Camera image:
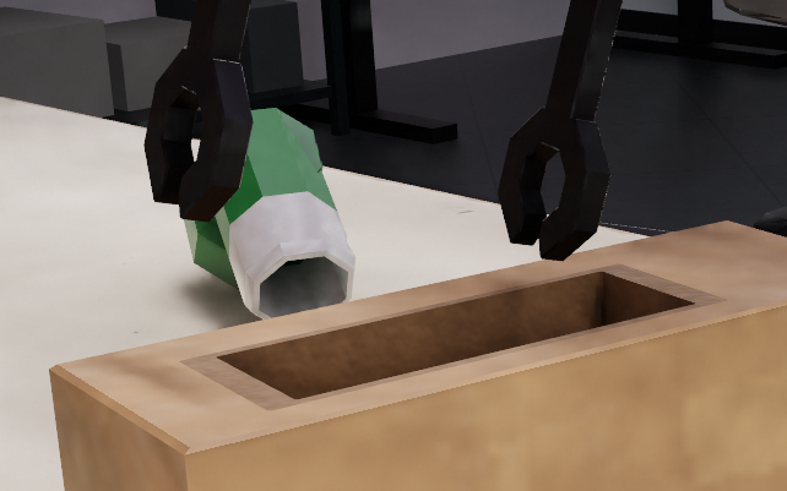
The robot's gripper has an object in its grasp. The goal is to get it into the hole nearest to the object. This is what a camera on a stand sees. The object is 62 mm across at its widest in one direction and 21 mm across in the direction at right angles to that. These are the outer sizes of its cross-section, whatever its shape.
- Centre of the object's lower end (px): (370, 233)
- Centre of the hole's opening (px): (462, 329)
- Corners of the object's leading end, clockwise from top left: (148, 199), (527, 242), (570, 264), (184, 222)
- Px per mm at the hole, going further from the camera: 2.1
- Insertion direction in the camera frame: [0.03, 0.95, 0.32]
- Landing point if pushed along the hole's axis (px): (377, 329)
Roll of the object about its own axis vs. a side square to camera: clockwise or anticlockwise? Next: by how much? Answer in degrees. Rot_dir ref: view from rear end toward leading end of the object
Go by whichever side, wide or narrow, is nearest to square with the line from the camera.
Anticlockwise, 32°
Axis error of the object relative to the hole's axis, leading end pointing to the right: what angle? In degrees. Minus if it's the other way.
-16
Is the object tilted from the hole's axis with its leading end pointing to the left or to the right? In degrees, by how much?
Left, 16°
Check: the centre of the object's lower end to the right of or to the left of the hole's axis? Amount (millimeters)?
Left, 12.0 mm
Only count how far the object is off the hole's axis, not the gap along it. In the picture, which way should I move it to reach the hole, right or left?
right
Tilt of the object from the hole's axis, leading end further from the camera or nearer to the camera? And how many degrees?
Nearer, 4°
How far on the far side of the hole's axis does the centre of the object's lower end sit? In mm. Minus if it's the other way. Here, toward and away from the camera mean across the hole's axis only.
+2.5
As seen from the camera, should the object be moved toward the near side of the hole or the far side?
near
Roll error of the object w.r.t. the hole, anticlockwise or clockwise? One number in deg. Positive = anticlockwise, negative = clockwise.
0
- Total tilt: 17°
